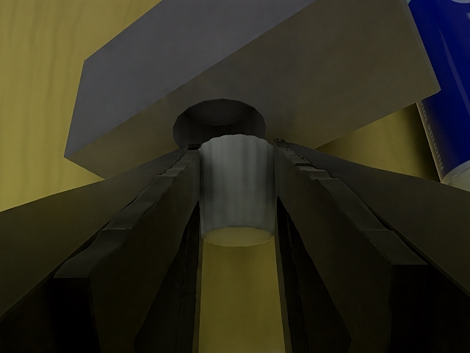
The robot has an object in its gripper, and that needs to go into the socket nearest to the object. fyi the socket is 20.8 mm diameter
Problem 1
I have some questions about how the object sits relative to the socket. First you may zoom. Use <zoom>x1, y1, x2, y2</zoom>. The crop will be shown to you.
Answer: <zoom>110, 20, 350, 260</zoom>
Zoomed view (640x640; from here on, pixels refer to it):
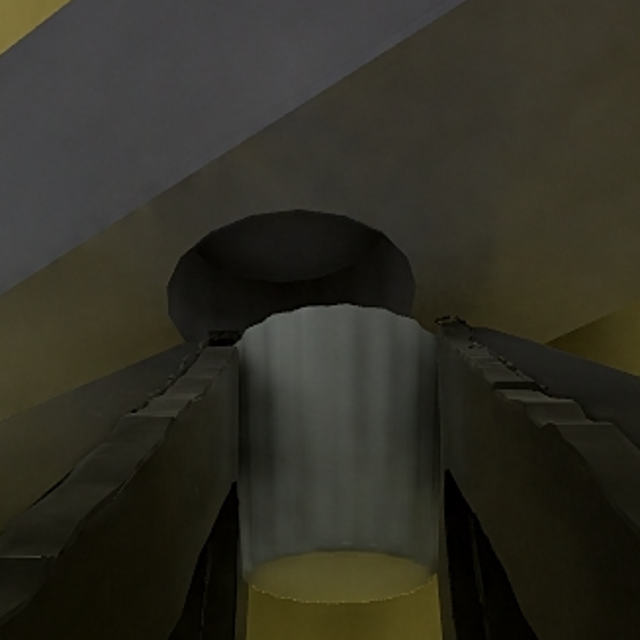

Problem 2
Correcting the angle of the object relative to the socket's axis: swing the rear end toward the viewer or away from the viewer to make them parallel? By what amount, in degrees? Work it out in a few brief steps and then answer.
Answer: If it were straight, the object would be seen about 52° from end-on
It's seen about 62° from end-on
Its rear end leans 62 - 52 = 10° away from the viewer, so its leading end points toward the viewer
So: 10° toward

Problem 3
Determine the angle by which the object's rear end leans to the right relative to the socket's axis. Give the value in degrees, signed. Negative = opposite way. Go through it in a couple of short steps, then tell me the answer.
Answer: Leading end at x=336, y=354
10 mm back along its center line: x=337, y=466
If it were straight, that would be at x=345, y=455
The difference has a component of 8.6 px to the left
At about 12.77 px/mm, that's 8.6 / 12.77 = 0.7 mm
Its rear end leans asin(0.7 / 10) = 4° that way, so its leading end points to the right
So: -4

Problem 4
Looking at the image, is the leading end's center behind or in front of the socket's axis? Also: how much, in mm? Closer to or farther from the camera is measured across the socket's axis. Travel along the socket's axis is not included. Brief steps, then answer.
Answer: Leading end at x=336, y=354, socket at x=292, y=300
Gap along the axis ≈ 4.3 mm
Pushed straight in, it lands at x=332, y=314
Its miss has a component of 17.3 px away from the viewer
Scale that way ≈ 7.78 px/mm
Offset = 17.3 / 7.78 = 2.2 mm
So: 2.2 mm behind

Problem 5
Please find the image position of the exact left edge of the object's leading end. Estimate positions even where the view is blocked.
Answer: x=230, y=356

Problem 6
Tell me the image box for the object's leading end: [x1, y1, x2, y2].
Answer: [231, 300, 442, 399]

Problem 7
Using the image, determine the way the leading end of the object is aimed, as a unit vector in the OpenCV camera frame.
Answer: [-0.01, -0.91, 0.42]

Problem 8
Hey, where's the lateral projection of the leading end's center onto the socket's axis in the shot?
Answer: x=294, y=340

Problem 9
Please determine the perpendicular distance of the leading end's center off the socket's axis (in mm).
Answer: 4.0
